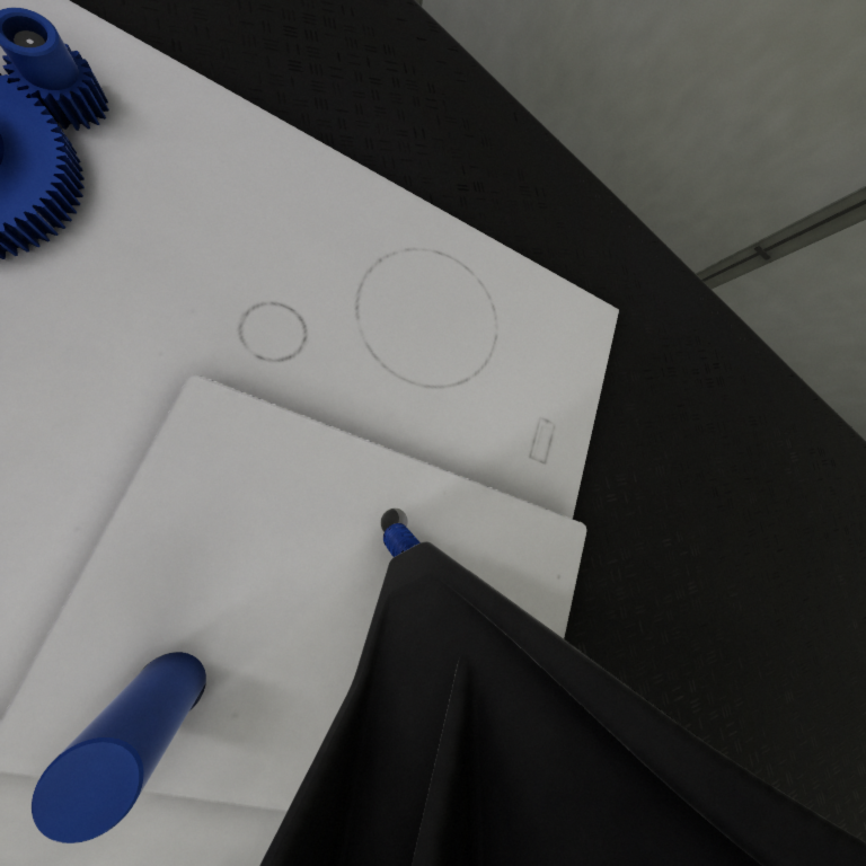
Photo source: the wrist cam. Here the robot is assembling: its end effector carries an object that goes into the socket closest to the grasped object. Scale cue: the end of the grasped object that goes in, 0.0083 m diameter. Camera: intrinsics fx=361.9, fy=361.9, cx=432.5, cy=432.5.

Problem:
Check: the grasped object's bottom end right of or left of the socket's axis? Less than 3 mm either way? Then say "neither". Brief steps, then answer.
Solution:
Leading end at (395, 535), socket at (394, 522)
Gap along the axis ≈ 11.6 mm
Pushed straight in, it lands at (388, 531)
Its miss has a component of 5.7 px left
Scale that way ≈ 2.96 px/mm
Offset = 5.7 / 2.96 = 1.9 mm
Final answer: neither
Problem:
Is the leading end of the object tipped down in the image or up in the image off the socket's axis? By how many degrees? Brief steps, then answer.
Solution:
Leading end at (395, 535)
10 mm back along its center line: (406, 549)
If it were straight, that would be at (402, 539)
The difference has a component of 10.7 px down in the image
At about 3.75 px/mm, that's 10.7 / 3.75 = 2.9 mm
Its back end leans asin(2.9 / 10) = 17° that way, so its leading end points up in the image
Final answer: 17 degrees up
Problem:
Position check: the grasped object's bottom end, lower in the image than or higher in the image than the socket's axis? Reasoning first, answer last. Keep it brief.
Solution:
Leading end at (395, 535), socket at (394, 522)
Gap along the axis ≈ 11.6 mm
Pushed straight in, it lands at (388, 531)
Its miss has a component of 9.2 px down in the image
Scale that way ≈ 3.08 px/mm
Offset = 9.2 / 3.08 = 3.0 mm
Final answer: lower
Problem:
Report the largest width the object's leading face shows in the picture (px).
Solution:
28
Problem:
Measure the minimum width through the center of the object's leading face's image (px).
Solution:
24
